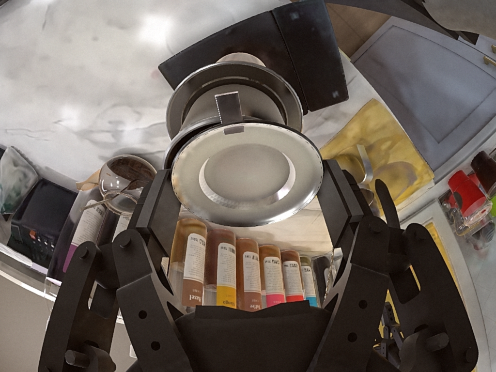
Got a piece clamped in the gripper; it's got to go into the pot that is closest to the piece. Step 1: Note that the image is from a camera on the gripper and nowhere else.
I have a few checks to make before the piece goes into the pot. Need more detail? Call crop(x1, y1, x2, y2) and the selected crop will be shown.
crop(130, 0, 430, 300)
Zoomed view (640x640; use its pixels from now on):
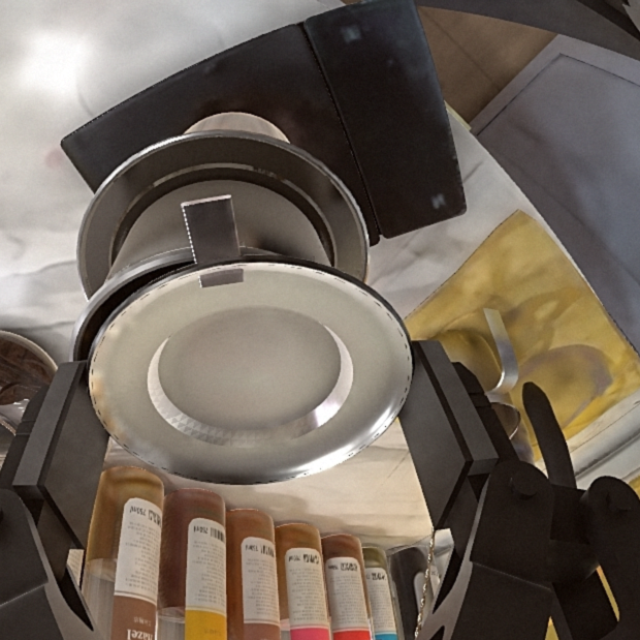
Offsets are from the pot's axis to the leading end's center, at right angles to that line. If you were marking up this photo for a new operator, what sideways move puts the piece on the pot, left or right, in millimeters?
Left, 6.9 mm
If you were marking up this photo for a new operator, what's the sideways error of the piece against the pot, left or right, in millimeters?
Right, 6.9 mm
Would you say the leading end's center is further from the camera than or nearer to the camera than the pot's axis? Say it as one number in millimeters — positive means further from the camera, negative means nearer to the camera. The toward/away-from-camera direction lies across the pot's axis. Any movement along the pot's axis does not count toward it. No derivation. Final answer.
-6.0
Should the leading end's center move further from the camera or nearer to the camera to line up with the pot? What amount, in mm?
Further, 6.0 mm
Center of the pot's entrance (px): (220, 384)
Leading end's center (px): (249, 369)
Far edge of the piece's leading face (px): (248, 427)
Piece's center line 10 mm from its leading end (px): (251, 402)
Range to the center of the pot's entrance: 11.3 cm
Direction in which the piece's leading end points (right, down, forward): [-0.04, -0.76, 0.65]
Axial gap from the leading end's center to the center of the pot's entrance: 1.0 mm
